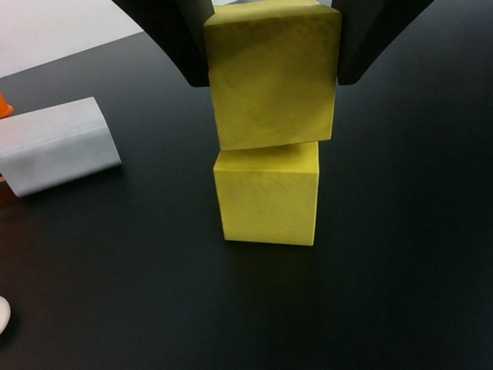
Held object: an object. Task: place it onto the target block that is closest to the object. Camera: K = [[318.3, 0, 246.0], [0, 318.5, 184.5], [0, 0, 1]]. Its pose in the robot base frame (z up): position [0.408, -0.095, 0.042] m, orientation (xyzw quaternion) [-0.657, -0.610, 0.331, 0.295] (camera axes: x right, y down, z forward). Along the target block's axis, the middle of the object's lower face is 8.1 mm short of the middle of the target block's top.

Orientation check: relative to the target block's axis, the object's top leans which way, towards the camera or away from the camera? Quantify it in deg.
0°
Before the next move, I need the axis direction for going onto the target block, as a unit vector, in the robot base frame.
[0.00, 0.00, -1.00]
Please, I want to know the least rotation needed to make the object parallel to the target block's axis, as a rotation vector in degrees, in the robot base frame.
[0, 0, 0]
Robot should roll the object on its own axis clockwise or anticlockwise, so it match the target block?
clockwise
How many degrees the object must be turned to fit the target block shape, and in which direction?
14° clockwise
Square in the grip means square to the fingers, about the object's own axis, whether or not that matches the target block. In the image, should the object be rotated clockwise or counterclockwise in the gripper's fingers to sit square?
clockwise
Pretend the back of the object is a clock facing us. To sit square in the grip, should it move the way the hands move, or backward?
It should move the way the hands move, 7°.
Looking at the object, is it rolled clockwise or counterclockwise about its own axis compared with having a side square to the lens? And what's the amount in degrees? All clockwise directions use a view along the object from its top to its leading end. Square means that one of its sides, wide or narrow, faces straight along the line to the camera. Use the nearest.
counterclockwise, 7°
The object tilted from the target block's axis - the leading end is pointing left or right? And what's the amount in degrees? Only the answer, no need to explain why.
0°
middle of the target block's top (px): (268, 142)
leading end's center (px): (268, 121)
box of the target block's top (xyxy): [211, 120, 318, 171]
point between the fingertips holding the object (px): (268, 49)
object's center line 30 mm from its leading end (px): (265, 25)
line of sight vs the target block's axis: 60°
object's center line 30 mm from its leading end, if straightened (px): (265, 25)
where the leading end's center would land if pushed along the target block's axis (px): (269, 142)
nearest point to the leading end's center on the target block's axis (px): (268, 121)
